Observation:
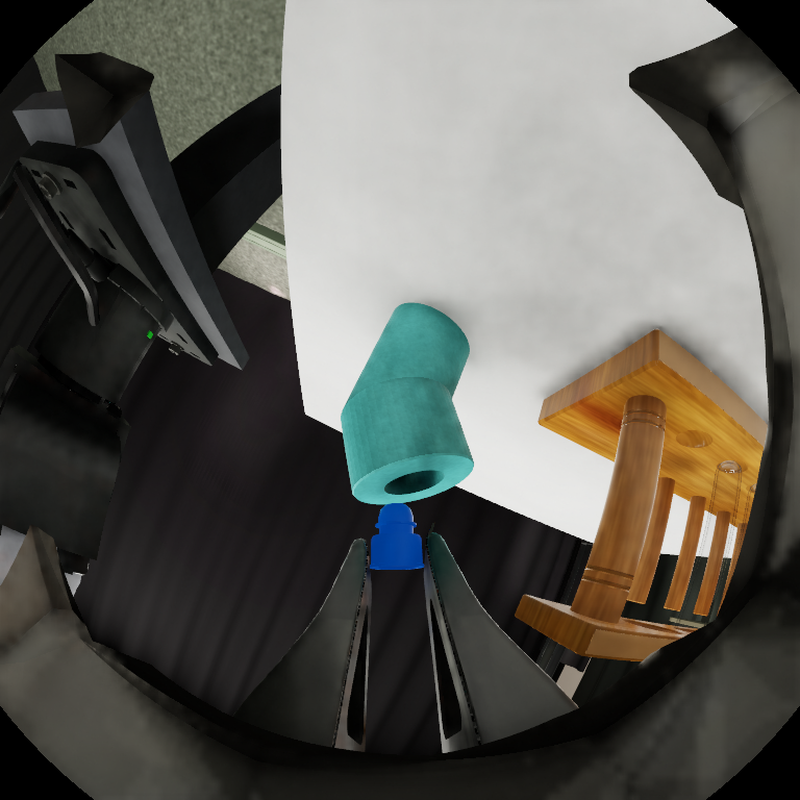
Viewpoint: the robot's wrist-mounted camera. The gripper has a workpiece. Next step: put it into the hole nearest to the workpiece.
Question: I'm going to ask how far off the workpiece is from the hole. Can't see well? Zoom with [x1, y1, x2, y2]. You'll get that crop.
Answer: [320, 460, 480, 620]
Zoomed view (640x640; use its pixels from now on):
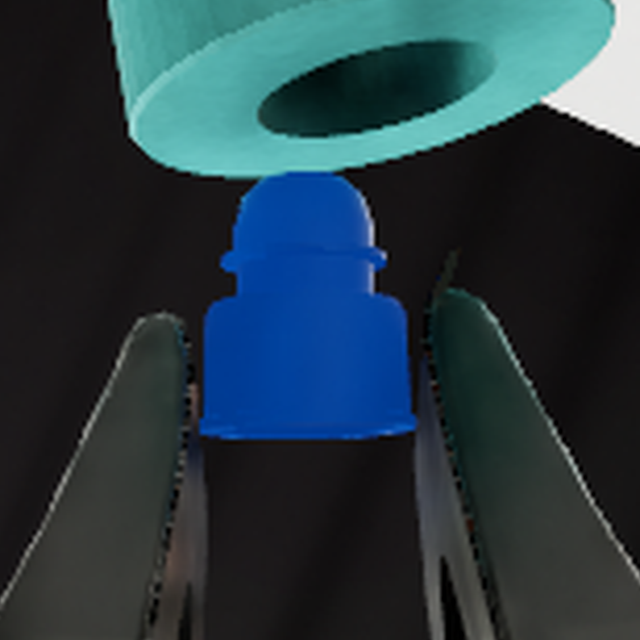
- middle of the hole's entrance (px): [378, 92]
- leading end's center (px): [302, 181]
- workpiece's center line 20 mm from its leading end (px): [308, 432]
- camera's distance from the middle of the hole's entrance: 11.1 cm
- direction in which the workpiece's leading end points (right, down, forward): [-0.02, -0.85, 0.53]
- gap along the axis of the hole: 5.2 mm
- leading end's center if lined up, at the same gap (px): [393, 153]
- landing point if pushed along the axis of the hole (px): [289, 120]
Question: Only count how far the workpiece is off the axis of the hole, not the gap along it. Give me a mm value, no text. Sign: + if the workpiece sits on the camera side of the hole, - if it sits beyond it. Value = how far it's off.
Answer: -1.9
